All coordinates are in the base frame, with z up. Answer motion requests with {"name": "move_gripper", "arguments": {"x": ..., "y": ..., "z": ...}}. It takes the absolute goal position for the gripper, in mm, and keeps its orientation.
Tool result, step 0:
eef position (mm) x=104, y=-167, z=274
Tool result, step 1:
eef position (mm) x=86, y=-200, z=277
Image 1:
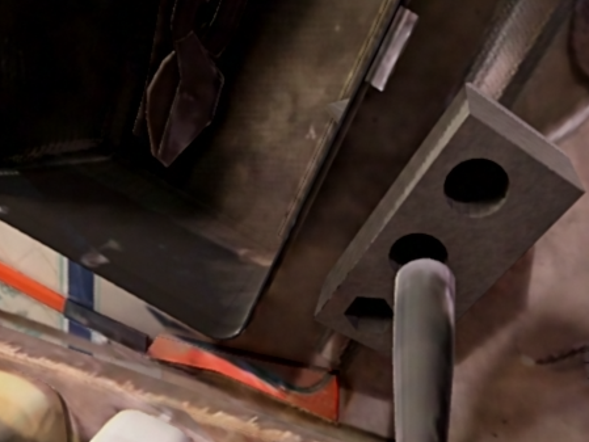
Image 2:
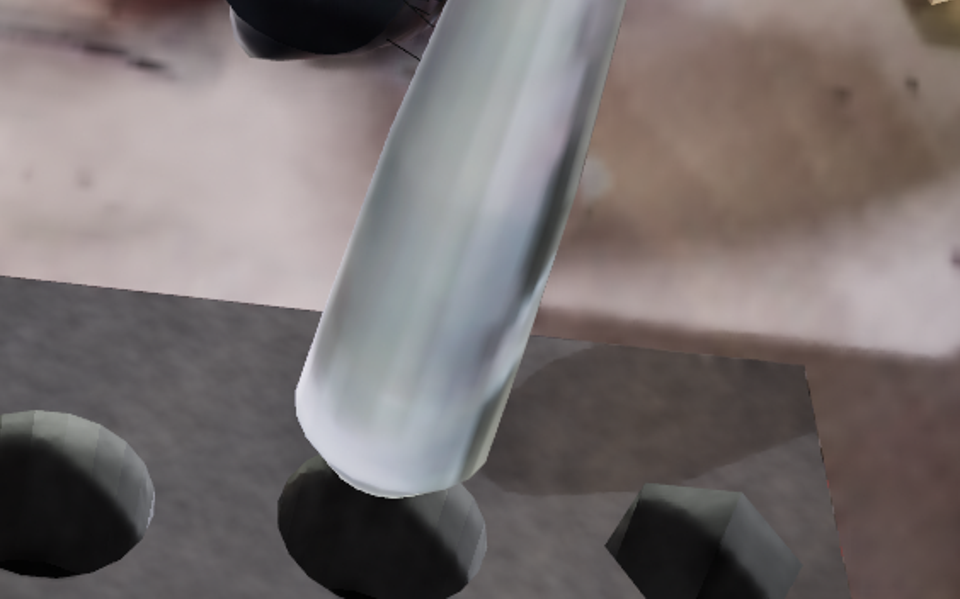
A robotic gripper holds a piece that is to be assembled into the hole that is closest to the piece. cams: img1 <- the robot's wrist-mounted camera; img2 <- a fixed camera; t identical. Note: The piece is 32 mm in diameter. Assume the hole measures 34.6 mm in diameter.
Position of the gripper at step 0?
x=104, y=-167, z=274
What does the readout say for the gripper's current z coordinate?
277 mm
